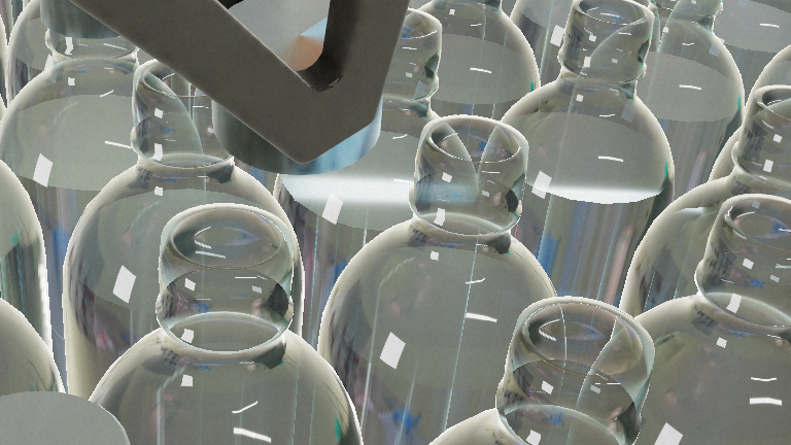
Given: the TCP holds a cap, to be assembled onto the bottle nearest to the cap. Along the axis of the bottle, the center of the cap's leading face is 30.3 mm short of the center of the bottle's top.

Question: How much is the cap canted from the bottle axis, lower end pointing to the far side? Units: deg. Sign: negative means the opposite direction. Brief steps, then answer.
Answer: Lower end at (297, 121)
10 mm back along its center line: (298, 72)
If it were straight, that would be at (300, 67)
The difference has a component of 4.2 px to the near side
At about 2.67 px/mm, that's 4.2 / 2.67 = 1.6 mm
Its tail end leans asin(1.6 / 10) = 9° that way, so its lower end points to the far side
Final answer: 9
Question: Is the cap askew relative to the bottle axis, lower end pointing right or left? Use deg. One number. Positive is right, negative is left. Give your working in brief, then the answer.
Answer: Lower end at (297, 121)
10 mm back along its center line: (298, 72)
If it were straight, that would be at (300, 67)
The difference has a component of 2.4 px left
At about 6.21 px/mm, that's 2.4 / 6.21 = 0.4 mm
Its tail end leans asin(0.4 / 10) = 2° that way, so its lower end points right
Final answer: 2
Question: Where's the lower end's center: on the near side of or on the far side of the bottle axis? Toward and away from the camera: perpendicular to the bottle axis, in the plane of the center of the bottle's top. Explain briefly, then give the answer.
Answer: Lower end at (297, 121), bottle at (227, 237)
Gap along the axis ≈ 30.3 mm
Pushed straight on, it lands at (287, 269)
Its miss has a component of 29.8 px to the near side
Scale that way ≈ 3.08 px/mm
Offset = 29.8 / 3.08 = 9.7 mm
Final answer: near side
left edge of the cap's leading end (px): (212, 119)
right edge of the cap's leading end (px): (380, 124)
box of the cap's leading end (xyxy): [212, 74, 380, 175]
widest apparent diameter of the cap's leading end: 168 px
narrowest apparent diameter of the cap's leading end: 101 px
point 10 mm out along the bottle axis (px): (228, 191)
